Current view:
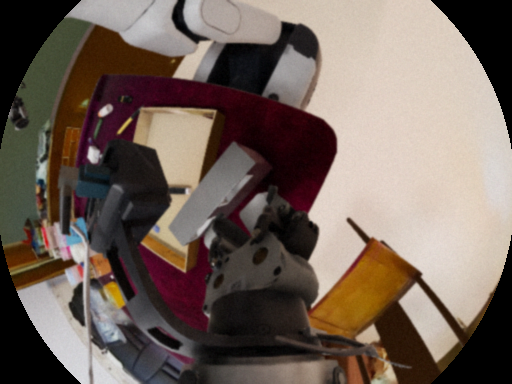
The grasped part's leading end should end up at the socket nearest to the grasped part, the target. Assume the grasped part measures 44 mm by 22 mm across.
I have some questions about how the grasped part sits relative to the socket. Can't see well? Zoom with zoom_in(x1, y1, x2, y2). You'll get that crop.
zoom_in(190, 130, 290, 230)
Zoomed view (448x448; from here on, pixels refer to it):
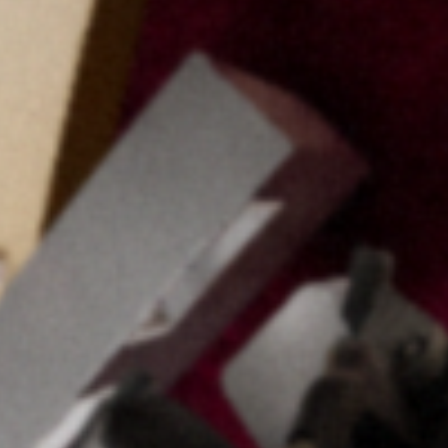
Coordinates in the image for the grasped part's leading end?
(287, 323)
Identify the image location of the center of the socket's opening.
(205, 272)
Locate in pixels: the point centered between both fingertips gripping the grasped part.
(289, 353)
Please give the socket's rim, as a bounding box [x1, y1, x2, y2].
[135, 211, 273, 335]
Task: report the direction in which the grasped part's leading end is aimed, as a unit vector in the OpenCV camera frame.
[-0.53, -0.78, 0.33]
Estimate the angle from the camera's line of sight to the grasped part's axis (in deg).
73
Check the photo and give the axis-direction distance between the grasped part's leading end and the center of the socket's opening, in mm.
26
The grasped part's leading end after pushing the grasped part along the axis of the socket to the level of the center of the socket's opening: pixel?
(219, 252)
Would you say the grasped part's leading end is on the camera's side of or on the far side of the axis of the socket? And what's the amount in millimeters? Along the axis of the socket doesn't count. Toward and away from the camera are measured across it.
Hard to tell from this view: probably between 24 mm to the camera's side and 2 mm to the camera's side. A closer look or another angle would help.
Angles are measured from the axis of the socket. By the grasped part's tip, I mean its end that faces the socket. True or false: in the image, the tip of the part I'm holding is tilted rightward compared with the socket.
True
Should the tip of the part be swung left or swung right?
It should be swung left.
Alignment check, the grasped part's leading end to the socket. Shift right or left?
Left
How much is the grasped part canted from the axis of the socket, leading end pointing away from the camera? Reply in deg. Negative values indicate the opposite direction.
10
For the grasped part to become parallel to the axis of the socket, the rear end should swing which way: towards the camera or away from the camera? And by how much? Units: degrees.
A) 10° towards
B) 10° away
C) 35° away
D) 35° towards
B
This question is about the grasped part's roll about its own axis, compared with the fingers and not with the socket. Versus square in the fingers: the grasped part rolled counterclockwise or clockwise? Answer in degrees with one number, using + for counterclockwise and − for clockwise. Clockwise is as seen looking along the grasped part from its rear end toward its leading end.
17
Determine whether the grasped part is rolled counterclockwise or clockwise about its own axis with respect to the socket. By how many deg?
16° counterclockwise
